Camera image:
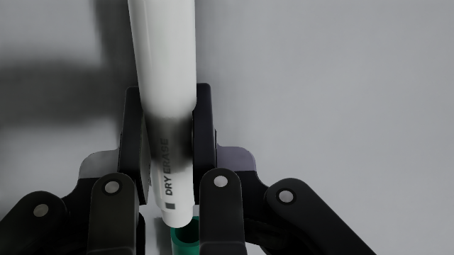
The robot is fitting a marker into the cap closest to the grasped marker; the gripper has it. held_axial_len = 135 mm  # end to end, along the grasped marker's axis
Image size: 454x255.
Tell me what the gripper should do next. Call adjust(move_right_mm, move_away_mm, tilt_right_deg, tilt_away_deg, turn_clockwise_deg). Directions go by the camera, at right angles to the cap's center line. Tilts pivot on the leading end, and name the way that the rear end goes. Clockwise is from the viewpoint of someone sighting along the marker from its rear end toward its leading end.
adjust(5.0, 8.1, 0, 0, 0)

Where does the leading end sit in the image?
x=177, y=216

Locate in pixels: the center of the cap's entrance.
x=189, y=230

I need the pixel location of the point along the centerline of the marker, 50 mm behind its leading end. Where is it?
x=171, y=132

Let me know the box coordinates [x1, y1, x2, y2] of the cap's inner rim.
[174, 218, 204, 243]

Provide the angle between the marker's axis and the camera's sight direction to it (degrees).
36°

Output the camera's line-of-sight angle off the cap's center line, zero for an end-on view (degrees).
34°

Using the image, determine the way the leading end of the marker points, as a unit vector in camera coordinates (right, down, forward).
[-0.03, 0.73, 0.68]

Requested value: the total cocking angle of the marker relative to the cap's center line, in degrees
0°
